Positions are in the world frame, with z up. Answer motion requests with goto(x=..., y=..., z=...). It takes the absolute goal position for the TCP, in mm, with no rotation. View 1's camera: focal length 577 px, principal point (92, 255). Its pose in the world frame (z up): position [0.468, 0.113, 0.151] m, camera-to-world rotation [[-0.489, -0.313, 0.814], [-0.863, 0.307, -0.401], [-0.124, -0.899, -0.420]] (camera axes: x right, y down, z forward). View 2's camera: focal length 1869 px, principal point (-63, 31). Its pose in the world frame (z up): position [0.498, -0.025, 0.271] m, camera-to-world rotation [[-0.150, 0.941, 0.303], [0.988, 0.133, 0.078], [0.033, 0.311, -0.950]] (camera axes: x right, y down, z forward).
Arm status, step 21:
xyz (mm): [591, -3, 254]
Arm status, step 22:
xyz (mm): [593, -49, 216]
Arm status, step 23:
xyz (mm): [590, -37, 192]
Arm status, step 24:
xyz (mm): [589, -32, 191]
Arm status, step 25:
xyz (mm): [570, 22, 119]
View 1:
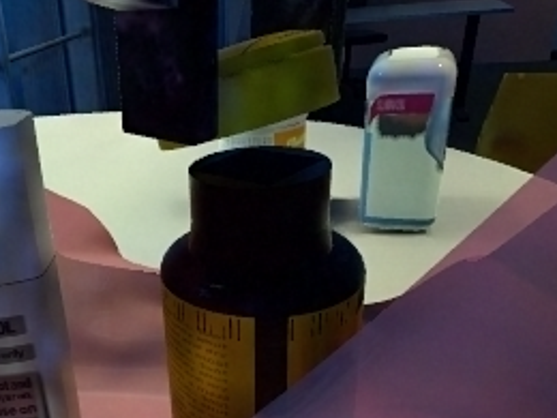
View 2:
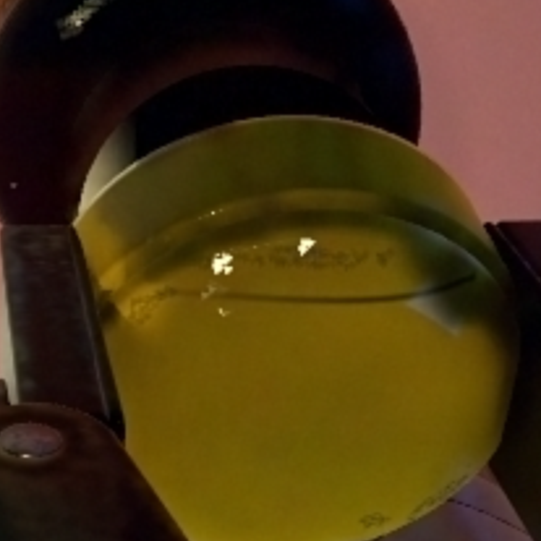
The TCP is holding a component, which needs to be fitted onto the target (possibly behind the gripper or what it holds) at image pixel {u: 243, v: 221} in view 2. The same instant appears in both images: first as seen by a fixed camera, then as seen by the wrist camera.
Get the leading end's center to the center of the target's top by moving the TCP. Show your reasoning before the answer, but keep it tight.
Now at [570, 22, 119]
Move by [-3, -1, -9]
x: 570 - 3 = 567
y: 22 - 1 = 21
z: 119 - 9 = 110
=> goto(x=567, y=21, z=110)

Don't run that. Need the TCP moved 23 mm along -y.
goto(x=570, y=-1, z=119)
